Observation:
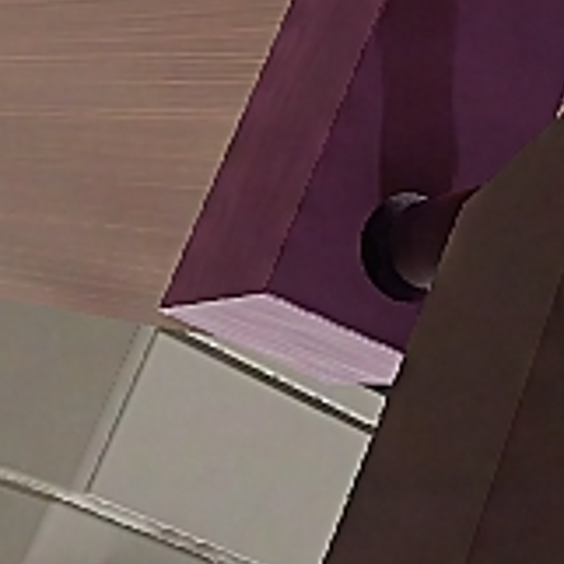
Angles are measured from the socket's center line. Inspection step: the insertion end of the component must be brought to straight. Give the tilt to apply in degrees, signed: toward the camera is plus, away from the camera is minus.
6°
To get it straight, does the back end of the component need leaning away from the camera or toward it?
Away from the camera
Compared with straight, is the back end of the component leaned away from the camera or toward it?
Toward the camera
